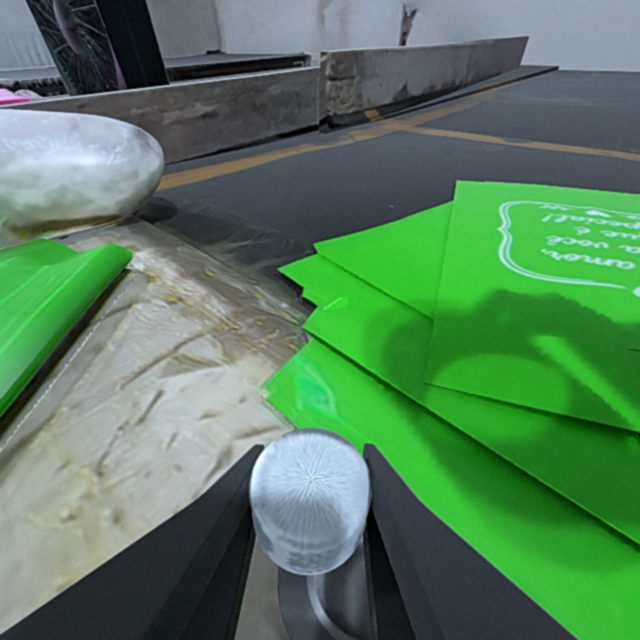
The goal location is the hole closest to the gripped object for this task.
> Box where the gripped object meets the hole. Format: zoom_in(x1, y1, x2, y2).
zoom_in(140, 330, 450, 640)
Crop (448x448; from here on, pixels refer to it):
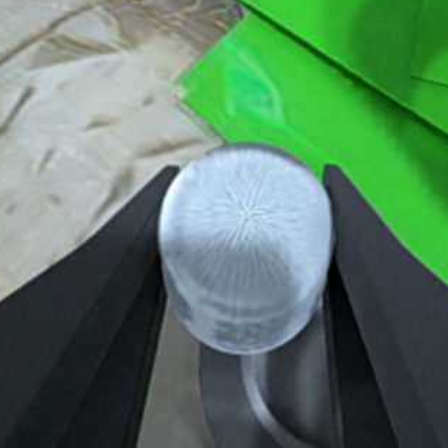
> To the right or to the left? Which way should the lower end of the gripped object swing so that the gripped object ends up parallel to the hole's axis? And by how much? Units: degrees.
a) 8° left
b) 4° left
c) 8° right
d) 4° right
d
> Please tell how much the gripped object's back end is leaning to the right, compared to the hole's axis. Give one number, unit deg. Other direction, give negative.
4
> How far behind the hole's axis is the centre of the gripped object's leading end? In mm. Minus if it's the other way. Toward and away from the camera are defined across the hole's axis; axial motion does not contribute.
6.5
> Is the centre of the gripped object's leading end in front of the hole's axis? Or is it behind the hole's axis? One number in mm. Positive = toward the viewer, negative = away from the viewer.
-6.5
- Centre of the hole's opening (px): (323, 350)
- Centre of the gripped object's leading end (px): (245, 256)
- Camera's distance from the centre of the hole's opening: 13.9 cm
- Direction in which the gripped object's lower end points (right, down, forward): [-0.03, 0.76, 0.65]
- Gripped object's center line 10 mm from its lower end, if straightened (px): (242, 233)
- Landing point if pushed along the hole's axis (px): (252, 312)
